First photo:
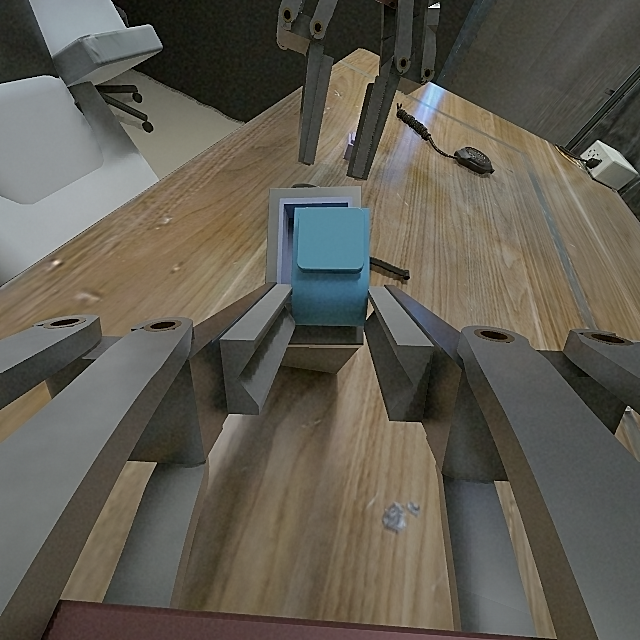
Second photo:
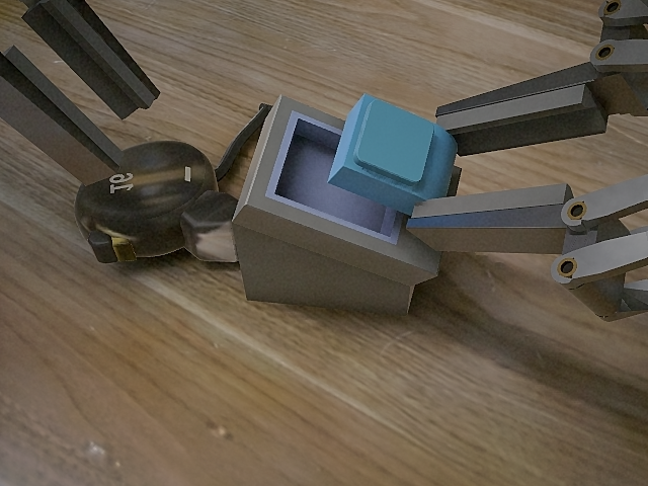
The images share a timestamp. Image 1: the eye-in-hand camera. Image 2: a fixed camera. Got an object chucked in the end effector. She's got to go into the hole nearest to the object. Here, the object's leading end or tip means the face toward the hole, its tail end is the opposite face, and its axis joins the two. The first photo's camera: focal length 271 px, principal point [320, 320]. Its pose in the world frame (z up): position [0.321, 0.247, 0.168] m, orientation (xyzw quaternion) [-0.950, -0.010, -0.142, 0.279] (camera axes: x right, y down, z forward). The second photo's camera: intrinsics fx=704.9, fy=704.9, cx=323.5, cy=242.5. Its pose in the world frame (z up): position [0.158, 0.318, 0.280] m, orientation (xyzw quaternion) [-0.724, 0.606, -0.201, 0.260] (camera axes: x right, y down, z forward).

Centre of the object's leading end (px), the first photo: [330, 276]
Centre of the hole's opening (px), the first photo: [315, 248]
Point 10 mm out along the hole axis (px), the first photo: [313, 239]
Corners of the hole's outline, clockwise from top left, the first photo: [283, 204], [348, 202], [348, 296], [280, 296]
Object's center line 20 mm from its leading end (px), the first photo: [330, 260]
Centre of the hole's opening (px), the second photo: [344, 177]
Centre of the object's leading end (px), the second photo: [391, 169]
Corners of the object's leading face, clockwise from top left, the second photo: [347, 113], [452, 157], [435, 225], [326, 183]
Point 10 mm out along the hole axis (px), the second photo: [352, 169]
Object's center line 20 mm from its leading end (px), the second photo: [412, 151]
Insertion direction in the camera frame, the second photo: [-0.31, 0.22, 0.93]
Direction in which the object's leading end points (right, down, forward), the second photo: [-0.29, 0.24, 0.92]
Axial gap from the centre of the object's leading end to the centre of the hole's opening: 6 mm
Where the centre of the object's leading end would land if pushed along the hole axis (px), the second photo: [386, 174]
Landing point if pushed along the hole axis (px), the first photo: [330, 279]
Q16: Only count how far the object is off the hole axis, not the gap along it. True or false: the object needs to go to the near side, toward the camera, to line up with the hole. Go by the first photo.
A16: False
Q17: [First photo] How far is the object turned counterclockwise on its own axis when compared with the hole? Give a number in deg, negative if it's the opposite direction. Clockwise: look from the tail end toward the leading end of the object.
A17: -1
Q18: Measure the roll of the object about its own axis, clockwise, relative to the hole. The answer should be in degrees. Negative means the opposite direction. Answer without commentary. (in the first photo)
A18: 1
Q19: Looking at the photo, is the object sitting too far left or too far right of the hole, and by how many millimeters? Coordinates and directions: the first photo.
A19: Too far right, 6 mm
